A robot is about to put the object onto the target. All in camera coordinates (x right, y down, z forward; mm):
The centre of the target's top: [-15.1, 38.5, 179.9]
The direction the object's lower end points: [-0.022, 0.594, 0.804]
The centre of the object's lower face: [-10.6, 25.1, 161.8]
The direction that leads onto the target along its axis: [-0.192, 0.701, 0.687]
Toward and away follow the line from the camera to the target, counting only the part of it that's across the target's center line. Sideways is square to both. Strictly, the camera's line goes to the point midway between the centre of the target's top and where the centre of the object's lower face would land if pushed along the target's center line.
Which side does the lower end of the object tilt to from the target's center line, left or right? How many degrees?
Right, 8.2 deg
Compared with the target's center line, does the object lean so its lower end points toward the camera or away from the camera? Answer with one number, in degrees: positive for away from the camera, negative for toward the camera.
10.6
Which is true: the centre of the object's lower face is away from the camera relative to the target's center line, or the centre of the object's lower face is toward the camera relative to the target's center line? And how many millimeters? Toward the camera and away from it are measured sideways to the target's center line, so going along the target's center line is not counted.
Toward, 3.5 mm
